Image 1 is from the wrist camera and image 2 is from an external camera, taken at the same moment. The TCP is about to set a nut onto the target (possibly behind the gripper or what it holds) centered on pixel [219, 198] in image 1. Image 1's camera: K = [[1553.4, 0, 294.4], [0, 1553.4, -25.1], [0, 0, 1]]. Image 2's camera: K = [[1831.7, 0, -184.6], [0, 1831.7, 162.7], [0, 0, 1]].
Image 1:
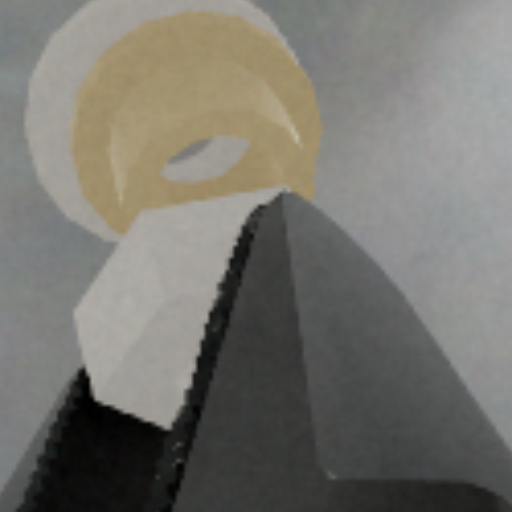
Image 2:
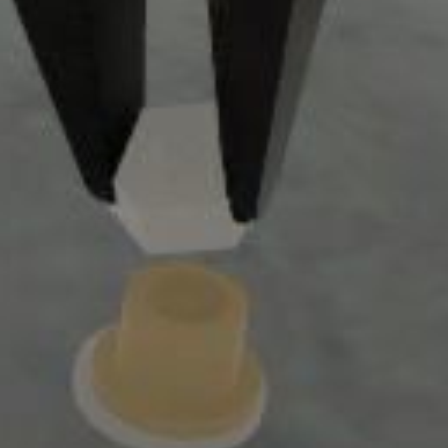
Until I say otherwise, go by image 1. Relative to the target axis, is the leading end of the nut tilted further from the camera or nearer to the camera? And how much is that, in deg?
19° nearer
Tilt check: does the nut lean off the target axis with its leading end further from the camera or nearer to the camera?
nearer
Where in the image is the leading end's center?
[214, 284]
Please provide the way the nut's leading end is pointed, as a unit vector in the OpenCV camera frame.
[-0.27, -0.59, 0.76]
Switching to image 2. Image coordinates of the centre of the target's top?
[186, 297]
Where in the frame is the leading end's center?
[190, 199]
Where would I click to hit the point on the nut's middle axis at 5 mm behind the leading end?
[181, 154]
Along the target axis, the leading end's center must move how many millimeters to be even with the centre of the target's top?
8.5 mm
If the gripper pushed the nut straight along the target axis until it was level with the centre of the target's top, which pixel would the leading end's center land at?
[177, 285]
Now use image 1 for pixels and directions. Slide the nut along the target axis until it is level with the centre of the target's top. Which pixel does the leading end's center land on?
[187, 201]
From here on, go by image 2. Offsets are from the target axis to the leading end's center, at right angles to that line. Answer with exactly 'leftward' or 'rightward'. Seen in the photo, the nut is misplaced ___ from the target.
leftward
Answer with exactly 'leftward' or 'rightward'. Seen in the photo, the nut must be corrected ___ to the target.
rightward
